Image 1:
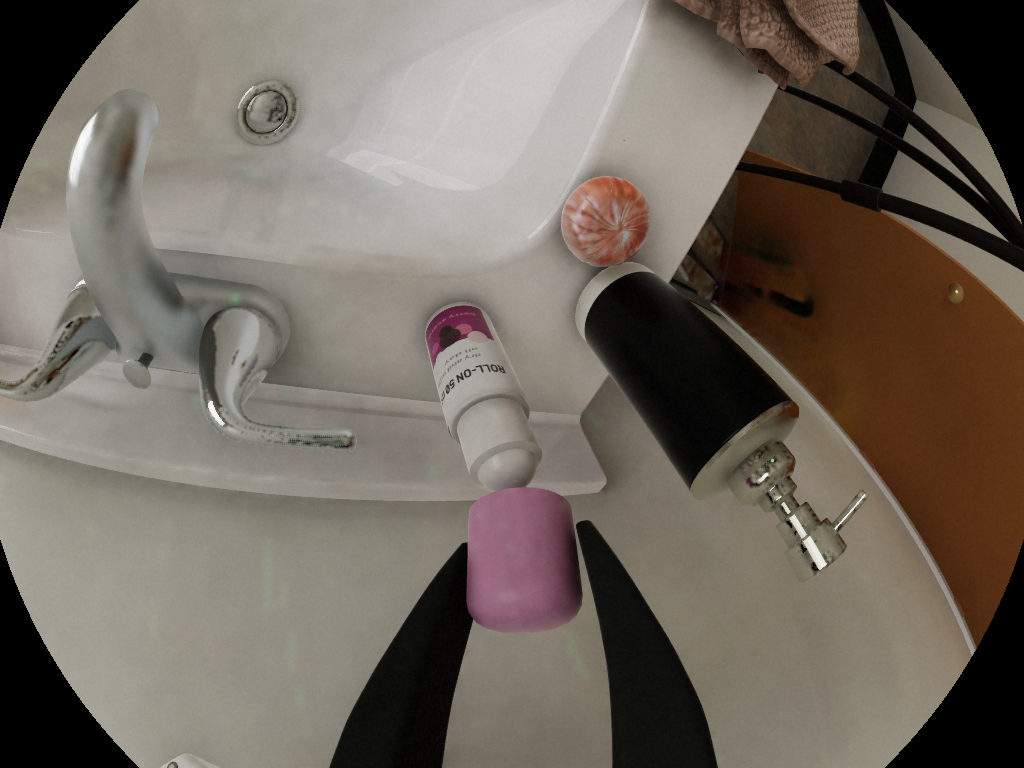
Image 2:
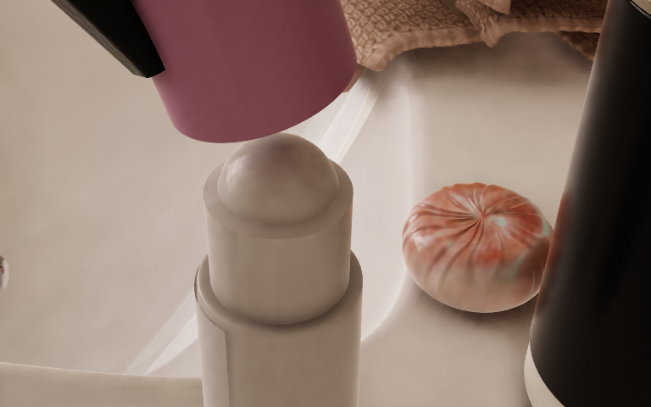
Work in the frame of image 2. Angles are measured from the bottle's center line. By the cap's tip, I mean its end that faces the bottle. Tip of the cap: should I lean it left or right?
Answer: Left.
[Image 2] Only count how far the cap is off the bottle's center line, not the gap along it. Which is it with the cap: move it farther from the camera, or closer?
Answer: Move it closer to the camera, 2.0 mm.
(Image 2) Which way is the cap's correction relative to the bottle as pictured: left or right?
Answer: Right
